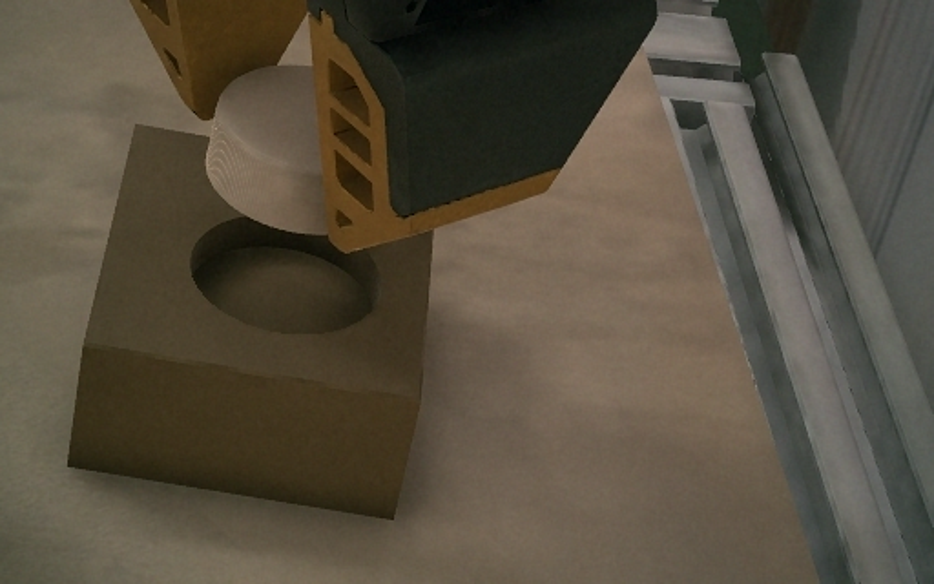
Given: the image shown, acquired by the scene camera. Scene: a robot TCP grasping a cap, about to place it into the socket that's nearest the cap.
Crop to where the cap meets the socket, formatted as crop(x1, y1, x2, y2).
crop(50, 90, 390, 430)
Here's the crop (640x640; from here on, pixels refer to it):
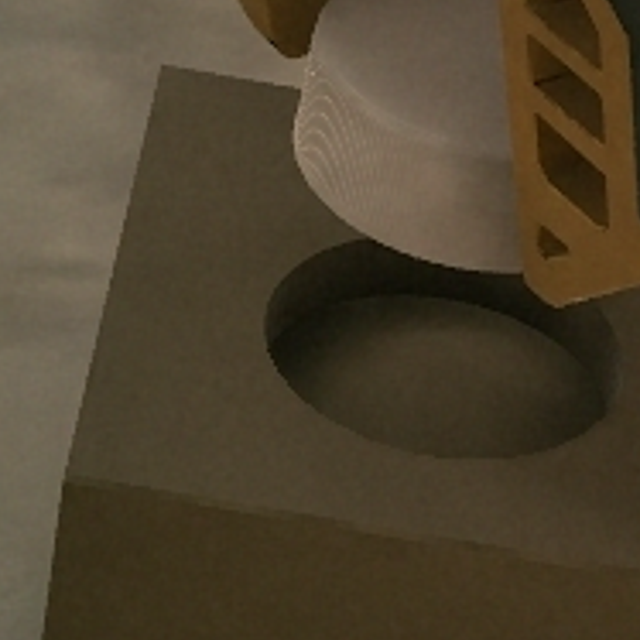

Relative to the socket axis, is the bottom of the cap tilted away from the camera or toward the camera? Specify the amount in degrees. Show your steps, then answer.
Bottom at [471, 161]
10 mm back along its center line: [488, 81]
If it were straight, that would be at [487, 80]
The difference has a component of 0.4 px toward the camera
At about 5.72 px/mm, that's 0.4 / 5.72 = 0.1 mm
Its tail end leans asin(0.1 / 10) = 1° that way, so its bottom points away from the camera
Final answer: 1 degree away

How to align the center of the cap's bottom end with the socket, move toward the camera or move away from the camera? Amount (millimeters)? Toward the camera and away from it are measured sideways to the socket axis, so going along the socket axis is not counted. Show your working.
Bottom at [471, 161], socket at [444, 343]
Gap along the axis ≈ 19.6 mm
Pushed straight in, it lands at [443, 315]
Its miss has a component of 27.8 px away from the camera
Scale that way ≈ 5.93 px/mm
Offset = 27.8 / 5.93 = 4.7 mm
Final answer: 4.7 mm toward

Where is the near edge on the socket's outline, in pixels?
[424, 455]

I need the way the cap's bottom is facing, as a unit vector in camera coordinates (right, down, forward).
[-0.20, 0.77, 0.61]

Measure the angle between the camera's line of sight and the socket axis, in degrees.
53
